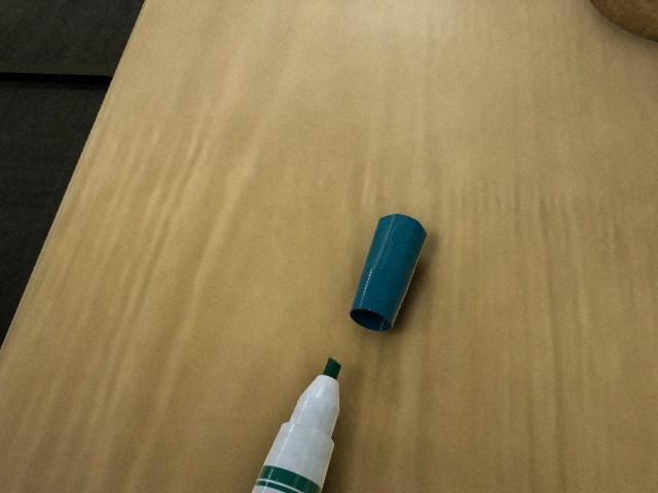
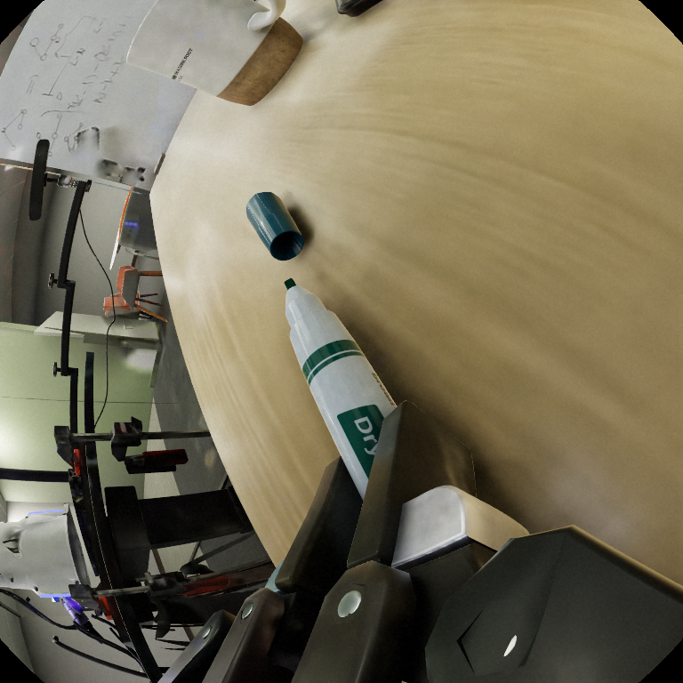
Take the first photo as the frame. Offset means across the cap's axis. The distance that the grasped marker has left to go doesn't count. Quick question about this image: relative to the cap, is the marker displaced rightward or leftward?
It's displaced leftward.
